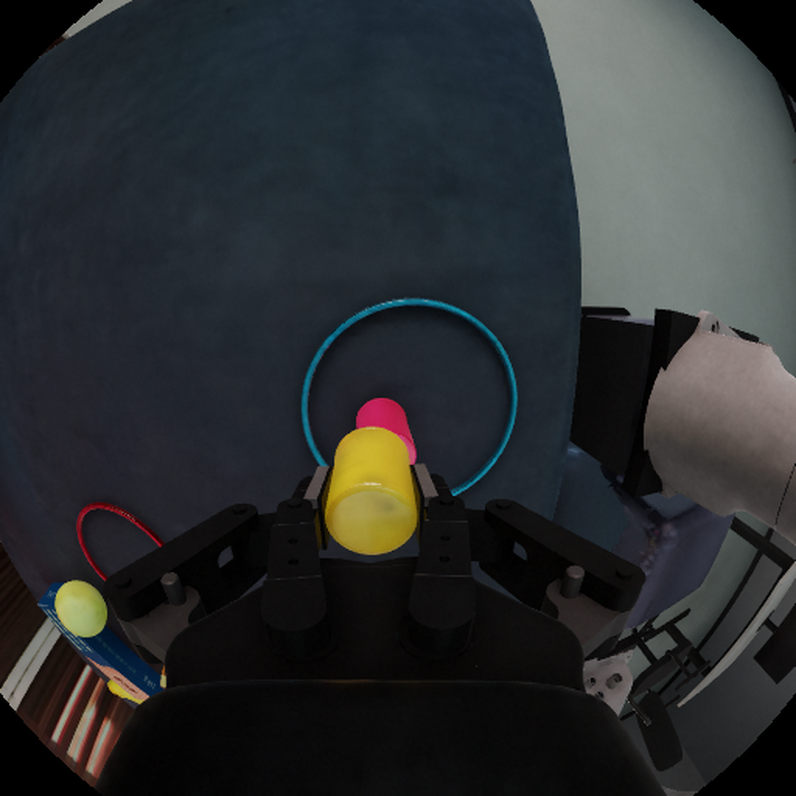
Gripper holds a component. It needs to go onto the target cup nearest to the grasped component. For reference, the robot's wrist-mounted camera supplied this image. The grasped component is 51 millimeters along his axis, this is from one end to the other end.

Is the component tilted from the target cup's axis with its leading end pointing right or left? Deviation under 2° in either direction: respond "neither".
right
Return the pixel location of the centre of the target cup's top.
(389,458)
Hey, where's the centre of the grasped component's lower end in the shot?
(372,461)
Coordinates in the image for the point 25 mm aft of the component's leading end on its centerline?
(371,487)
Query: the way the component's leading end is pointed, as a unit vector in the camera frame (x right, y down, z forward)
[-0.06, -0.27, 0.96]
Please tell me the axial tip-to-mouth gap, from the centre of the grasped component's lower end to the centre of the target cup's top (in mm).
2.6
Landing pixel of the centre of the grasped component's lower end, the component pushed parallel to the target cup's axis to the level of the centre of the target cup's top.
(371,459)
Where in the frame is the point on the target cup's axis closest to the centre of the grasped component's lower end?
(389,460)
